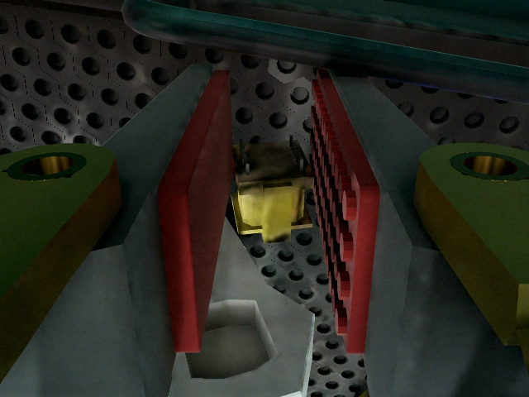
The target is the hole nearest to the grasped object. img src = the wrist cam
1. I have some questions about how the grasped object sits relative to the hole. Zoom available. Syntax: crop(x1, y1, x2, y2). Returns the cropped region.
crop(80, 60, 410, 390)
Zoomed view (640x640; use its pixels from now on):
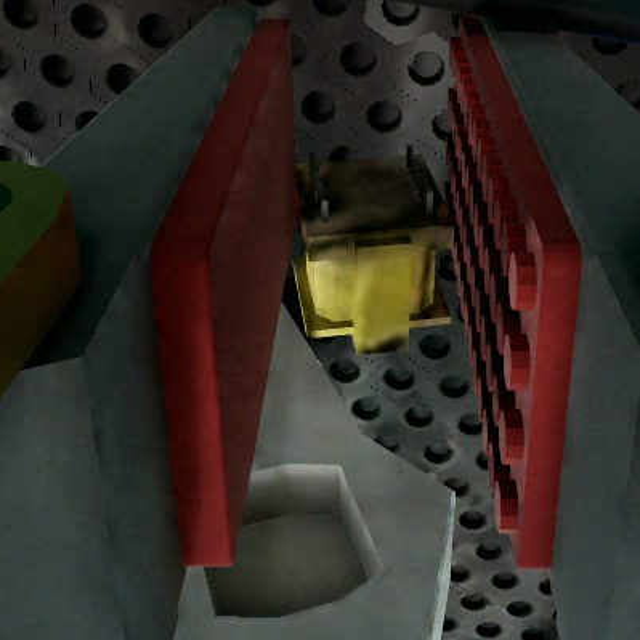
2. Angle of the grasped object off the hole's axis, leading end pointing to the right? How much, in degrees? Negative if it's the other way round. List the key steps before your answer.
Leading end at (368, 303)
10 mm back along its center line: (368, 226)
If it were straight, that would be at (368, 226)
The difference has a component of 0.7 px to the right
At about 9.53 px/mm, that's 0.7 / 9.53 = 0.1 mm
Its tail end leans asin(0.1 / 10) = 1° that way, so its leading end points to the left
Answer: -1
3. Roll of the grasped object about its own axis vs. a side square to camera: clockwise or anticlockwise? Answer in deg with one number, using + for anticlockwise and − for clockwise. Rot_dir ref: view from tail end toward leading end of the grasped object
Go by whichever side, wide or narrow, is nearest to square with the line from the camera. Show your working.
Across its leading end, its midline runs from (299, 309) to (435, 296)
Square to the camera, that would run from (299, 302) to (437, 303)
So it's rolled about 10° anticlockwise
Answer: +10
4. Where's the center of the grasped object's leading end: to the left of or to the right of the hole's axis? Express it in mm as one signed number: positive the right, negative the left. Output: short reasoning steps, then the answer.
Leading end at (368, 303), hole at (282, 534)
Gap along the axis ≈ 32.5 mm
Pushed straight in, it lands at (369, 505)
Its miss has a component of 88.0 px to the right
Scale that way ≈ 7.88 px/mm
Offset = 88.0 / 7.88 = 11.2 mm
Answer: +11.2
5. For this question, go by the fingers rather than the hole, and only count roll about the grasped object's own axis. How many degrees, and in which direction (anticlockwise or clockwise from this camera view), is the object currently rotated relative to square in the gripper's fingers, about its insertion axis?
10°, anticlockwise
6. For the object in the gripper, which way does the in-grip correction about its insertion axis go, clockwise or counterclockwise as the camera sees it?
clockwise
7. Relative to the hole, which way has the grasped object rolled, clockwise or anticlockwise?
clockwise
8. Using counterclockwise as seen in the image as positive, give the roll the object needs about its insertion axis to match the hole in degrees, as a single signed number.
9
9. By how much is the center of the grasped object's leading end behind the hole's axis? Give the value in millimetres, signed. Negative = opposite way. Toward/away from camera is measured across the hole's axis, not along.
+4.1
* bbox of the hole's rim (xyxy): [189, 463, 380, 617]
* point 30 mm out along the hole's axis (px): (267, 348)
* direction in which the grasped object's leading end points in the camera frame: [0.00, 0.83, 0.56]
